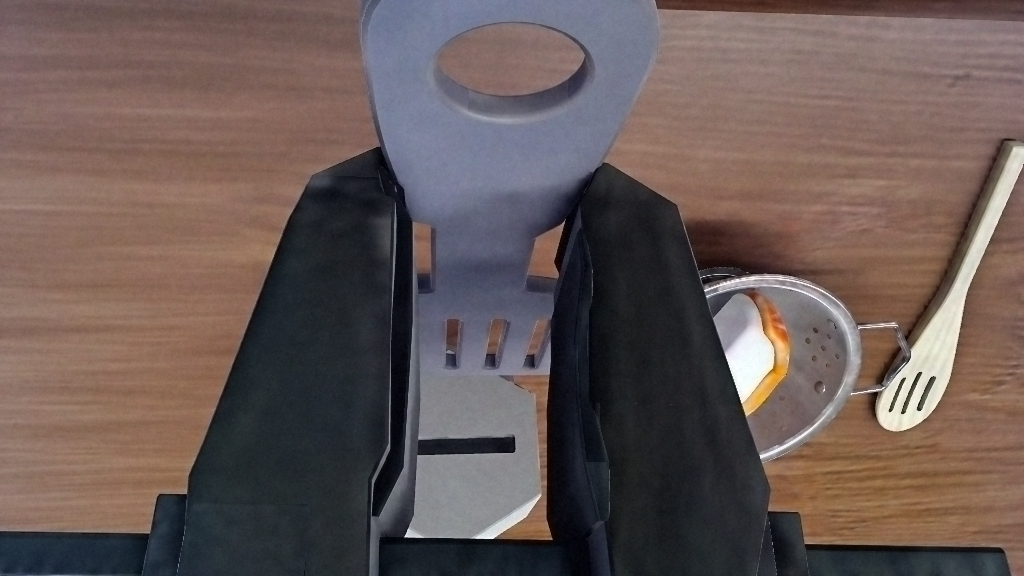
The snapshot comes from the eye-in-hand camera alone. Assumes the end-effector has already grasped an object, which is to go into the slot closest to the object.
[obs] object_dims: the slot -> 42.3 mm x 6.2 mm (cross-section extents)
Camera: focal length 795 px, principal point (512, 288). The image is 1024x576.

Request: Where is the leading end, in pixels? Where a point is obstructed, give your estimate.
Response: (469, 369)
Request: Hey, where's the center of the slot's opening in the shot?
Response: (450, 444)
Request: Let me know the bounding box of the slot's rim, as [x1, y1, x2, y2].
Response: [383, 433, 515, 456]
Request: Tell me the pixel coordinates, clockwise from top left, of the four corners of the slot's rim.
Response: (384, 436), (514, 433), (515, 452), (383, 456)
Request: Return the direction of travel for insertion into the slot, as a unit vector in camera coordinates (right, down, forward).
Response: [-0.10, 0.42, 0.90]
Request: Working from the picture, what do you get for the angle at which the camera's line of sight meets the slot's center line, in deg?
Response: 13.7°
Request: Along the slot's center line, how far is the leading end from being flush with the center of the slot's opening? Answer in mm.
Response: Can't tell exactly from nearly end-on: probably 108 to 135 mm. A side view would settle it.
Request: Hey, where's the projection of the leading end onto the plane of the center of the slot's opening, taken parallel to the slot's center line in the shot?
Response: (451, 489)
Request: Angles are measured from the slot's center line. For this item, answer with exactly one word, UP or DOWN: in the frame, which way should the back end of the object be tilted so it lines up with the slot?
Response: UP
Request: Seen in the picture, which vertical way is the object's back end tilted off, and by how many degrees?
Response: Down, 1.9°
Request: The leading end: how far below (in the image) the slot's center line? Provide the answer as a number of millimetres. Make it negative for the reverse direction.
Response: 14
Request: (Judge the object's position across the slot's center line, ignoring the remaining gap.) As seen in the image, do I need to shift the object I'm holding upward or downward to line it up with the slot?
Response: upward
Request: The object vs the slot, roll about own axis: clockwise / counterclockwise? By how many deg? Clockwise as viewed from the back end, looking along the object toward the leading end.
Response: clockwise, 1.6°
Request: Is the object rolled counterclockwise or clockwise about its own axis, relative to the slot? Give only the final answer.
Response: clockwise
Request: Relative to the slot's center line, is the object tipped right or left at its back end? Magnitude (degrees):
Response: left, 0.7°
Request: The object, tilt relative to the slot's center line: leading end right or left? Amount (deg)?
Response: right, 0.7°
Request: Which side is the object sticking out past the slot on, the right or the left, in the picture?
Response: right
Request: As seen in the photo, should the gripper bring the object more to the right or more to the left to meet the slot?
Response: It should bring it more to the left.
